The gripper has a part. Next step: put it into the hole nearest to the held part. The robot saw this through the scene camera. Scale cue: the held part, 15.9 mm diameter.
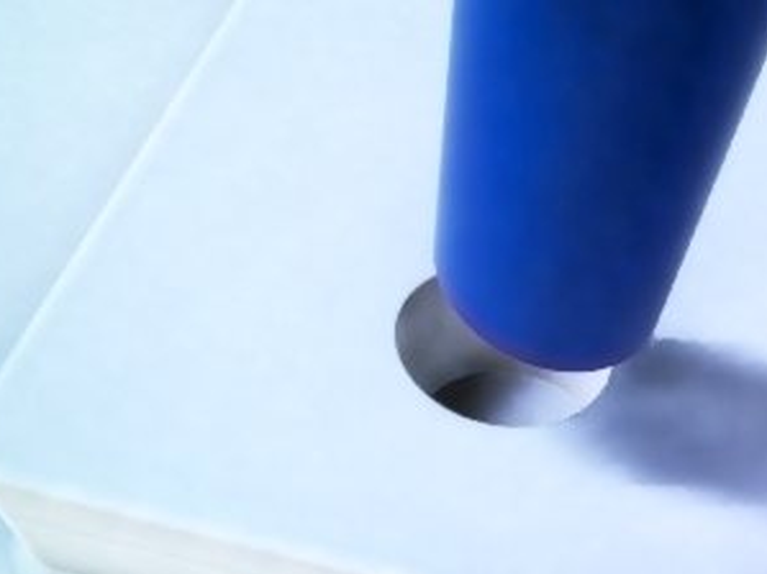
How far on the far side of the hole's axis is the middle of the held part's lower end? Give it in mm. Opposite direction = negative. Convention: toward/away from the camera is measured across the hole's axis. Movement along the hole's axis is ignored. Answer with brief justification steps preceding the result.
Bottom at (551,277), hole at (506,342)
Gap along the axis ≈ 12.6 mm
Pushed straight in, it lands at (549,390)
Its miss has a component of 43.5 px to the near side
Scale that way ≈ 9.64 px/mm
Offset = 43.5 / 9.64 = 4.5 mm
Final answer: -4.5
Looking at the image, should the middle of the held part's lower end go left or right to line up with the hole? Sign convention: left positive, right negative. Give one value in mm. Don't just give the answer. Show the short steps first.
Bottom at (551,277), hole at (506,342)
Gap along the axis ≈ 12.6 mm
Pushed straight in, it lands at (549,390)
Its miss has a component of 42.5 px right
Scale that way ≈ 12.76 px/mm
Offset = 42.5 / 12.76 = 3.3 mm
Final answer: 3.3
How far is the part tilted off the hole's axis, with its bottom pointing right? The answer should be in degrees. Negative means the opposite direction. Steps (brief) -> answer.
Bottom at (551,277)
20 mm back along its center line: (603,62)
If it were straight, that would be at (556,12)
The difference has a component of 47.4 px right
At about 18.82 px/mm, that's 47.4 / 18.82 = 2.5 mm
Its top leans asin(2.5 / 20) = 7° that way, so its bottom points left
Final answer: -7
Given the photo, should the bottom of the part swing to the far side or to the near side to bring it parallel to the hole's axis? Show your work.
Bottom at (551,277)
20 mm back along its center line: (603,62)
If it were straight, that would be at (556,12)
The difference has a component of 35.2 px to the near side
At about 12.33 px/mm, that's 35.2 / 12.33 = 2.9 mm
Its top leans asin(2.9 / 20) = 8° that way, so its bottom points to the far side
Final answer: Near side
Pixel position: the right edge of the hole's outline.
(611,353)
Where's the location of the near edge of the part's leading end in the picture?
(550,374)
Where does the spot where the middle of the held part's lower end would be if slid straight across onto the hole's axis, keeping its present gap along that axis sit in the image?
(502,223)
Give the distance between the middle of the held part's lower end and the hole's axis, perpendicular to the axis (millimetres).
5.6 mm
